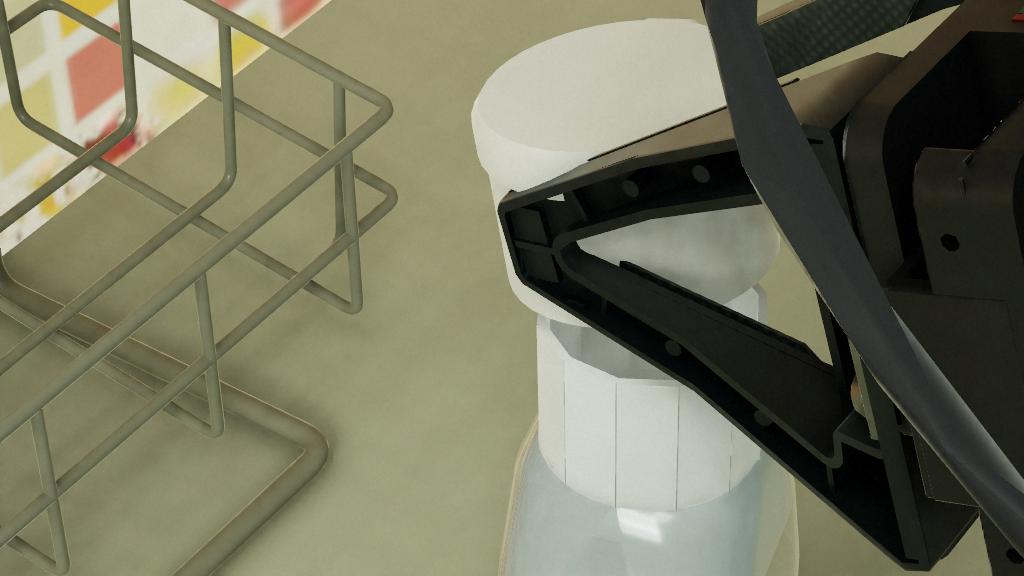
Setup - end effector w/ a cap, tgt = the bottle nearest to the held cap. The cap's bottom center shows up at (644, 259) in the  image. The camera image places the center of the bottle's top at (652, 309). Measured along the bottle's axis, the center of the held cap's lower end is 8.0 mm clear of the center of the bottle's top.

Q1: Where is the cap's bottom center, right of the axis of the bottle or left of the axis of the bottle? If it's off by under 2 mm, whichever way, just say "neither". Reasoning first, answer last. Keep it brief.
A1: Bottom at (644, 259), bottle at (652, 309)
Gap along the axis ≈ 8.0 mm
Pushed straight on, it lands at (643, 299)
Its miss has a component of 8.5 px left
Scale that way ≈ 6.37 px/mm
Offset = 8.5 / 6.37 = 1.3 mm
Answer: neither
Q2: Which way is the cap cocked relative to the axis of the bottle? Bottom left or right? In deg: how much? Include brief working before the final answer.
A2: Bottom at (644, 259)
30 mm back along its center line: (617, 89)
If it were straight, that would be at (646, 103)
The difference has a component of 29.4 px left
At about 6.71 px/mm, that's 29.4 / 6.71 = 4.4 mm
Its upper end leans asin(4.4 / 30) = 8° that way, so its bottom points right
Answer: right, 8 degrees
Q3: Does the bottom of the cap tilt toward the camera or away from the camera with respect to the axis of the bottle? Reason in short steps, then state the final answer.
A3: If it were straight, the cap would be seen about 51° from end-on
It's seen about 60° from end-on
Its upper end leans 60 - 51 = 9° away from the camera, so its bottom points toward the camera
Answer: toward
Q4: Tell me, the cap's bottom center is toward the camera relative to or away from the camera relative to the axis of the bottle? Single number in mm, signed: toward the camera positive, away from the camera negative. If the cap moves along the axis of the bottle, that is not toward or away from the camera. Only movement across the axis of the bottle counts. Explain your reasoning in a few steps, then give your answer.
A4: Bottom at (644, 259), bottle at (652, 309)
Gap along the axis ≈ 8.0 mm
Pushed straight on, it lands at (643, 299)
Its miss has a component of 9.9 px away from the camera
Scale that way ≈ 4.13 px/mm
Offset = 9.9 / 4.13 = 2.4 mm
Answer: -2.4
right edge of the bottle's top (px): (769, 310)
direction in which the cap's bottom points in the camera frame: [0.16, 0.85, 0.51]
